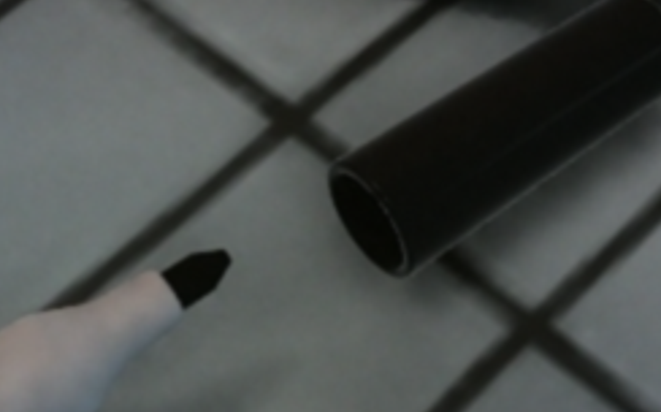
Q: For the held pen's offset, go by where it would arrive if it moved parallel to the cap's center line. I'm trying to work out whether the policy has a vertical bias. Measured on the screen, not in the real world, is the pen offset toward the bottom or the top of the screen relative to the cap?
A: Top
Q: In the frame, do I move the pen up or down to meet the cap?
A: down
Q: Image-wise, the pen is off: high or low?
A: High
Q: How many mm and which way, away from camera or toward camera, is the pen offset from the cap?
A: 9 mm toward the camera.
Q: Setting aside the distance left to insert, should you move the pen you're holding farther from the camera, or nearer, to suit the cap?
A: Farther
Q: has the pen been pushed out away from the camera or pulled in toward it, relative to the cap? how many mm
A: pulled in toward the camera, 9 mm
